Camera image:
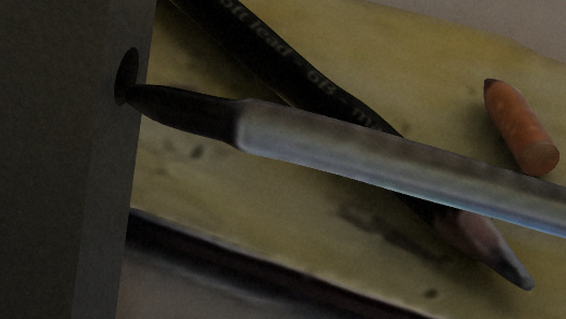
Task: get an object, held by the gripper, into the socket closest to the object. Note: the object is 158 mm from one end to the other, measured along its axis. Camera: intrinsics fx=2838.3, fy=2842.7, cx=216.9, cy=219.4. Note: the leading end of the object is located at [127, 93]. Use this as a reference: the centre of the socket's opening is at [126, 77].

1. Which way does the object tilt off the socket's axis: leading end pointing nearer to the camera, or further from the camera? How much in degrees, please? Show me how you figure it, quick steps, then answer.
Leading end at [127, 93]
50 mm back along its center line: [386, 164]
If it were straight, that would be at [387, 164]
The difference has a component of 0.9 px nearer to the camera
At about 1.35 px/mm, that's 0.9 / 1.35 = 0.7 mm
Its rear end leans asin(0.7 / 50) = 1° that way, so its leading end points further from the camera
=> further, 1°
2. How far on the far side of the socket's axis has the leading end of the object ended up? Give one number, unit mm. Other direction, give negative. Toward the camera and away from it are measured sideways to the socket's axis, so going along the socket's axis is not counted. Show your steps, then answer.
Leading end at [127, 93], socket at [126, 77]
Gap along the axis ≈ 1.7 mm
Pushed straight in, it lands at [119, 91]
Its miss has a component of 3.0 px nearer to the camera
Scale that way ≈ 1.82 px/mm
Offset = 3.0 / 1.82 = 1.6 mm
=> -1.6
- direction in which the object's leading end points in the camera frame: [-0.92, -0.26, 0.30]
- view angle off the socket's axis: 71°
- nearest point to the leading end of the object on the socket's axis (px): [134, 79]
